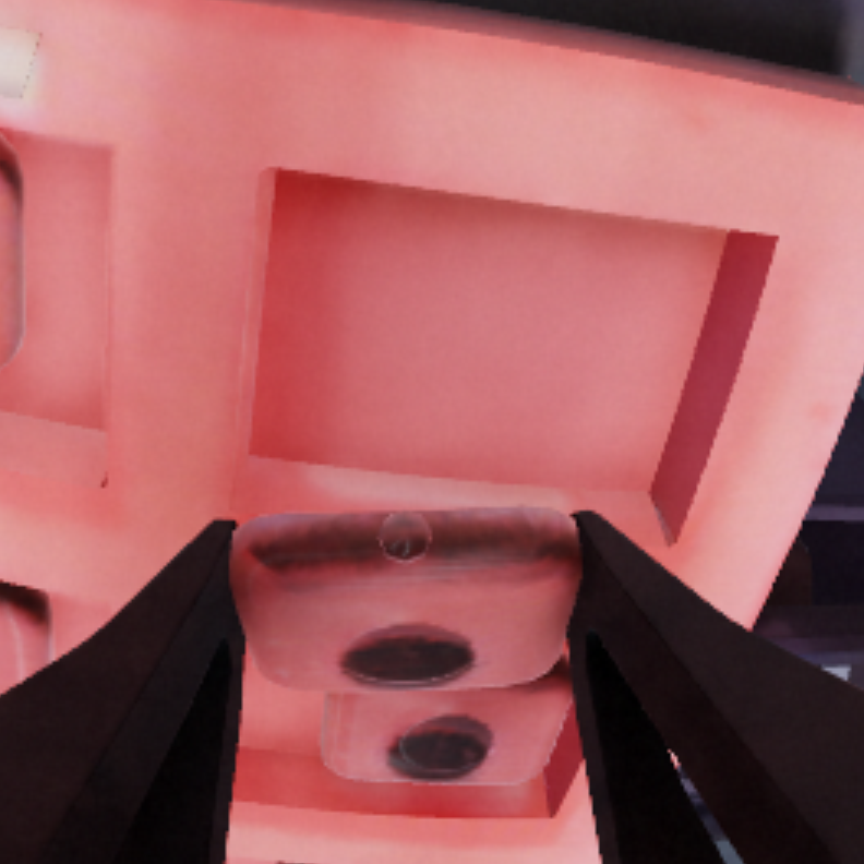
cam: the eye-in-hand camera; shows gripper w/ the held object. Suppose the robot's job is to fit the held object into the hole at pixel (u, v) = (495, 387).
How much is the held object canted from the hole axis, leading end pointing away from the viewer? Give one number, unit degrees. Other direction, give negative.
-16

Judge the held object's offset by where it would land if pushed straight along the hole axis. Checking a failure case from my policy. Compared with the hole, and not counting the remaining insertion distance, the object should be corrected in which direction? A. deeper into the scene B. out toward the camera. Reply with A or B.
B

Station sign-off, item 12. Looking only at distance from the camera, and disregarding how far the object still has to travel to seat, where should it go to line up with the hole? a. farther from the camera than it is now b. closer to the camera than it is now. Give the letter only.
b

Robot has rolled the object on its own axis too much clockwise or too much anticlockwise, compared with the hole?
anticlockwise

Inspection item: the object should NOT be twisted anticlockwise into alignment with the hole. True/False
True

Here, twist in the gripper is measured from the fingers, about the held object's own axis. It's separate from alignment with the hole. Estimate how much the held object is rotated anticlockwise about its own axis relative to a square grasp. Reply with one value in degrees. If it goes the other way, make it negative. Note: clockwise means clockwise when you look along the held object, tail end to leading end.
1

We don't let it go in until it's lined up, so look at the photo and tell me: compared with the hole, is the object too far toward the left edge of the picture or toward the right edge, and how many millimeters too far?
Toward the left edge, 13.9 mm

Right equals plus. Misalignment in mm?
-13.9 mm

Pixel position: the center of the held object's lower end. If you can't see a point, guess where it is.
(405, 582)

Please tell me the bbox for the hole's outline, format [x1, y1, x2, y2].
[228, 163, 780, 549]

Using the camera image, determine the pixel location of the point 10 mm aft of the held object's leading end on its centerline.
(407, 650)

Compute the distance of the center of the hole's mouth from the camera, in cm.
11.1 cm

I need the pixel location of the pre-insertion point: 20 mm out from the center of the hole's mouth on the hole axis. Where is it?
(518, 484)

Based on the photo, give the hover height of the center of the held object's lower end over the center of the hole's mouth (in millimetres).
7.5

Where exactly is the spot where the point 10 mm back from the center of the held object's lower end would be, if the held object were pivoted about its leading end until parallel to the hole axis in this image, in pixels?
(407, 637)

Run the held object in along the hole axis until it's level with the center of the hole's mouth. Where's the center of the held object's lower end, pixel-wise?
(403, 545)
